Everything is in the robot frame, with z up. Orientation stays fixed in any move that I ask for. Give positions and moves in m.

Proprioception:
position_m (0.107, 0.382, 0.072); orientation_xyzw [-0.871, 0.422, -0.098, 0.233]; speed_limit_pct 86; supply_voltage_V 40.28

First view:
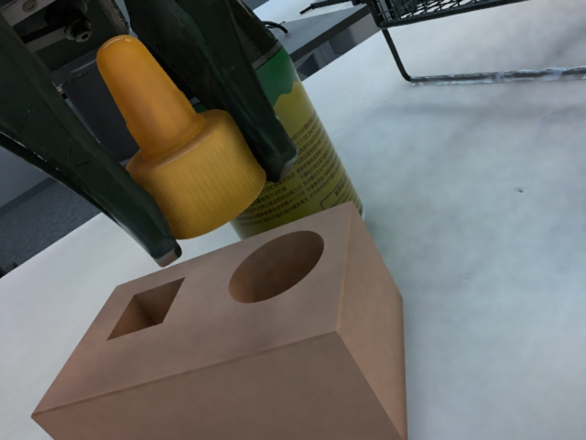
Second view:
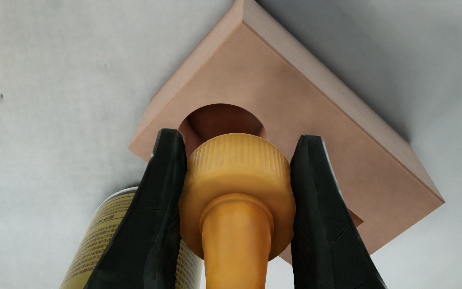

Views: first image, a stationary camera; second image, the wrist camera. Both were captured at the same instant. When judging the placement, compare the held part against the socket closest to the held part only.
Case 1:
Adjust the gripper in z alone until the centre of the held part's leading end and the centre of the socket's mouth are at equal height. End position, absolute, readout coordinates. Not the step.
(0.107, 0.382, 0.043)

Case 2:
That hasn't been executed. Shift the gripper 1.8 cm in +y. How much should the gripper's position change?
(0.000, 0.018, 0.000)

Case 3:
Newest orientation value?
[-0.871, 0.422, -0.098, 0.233]
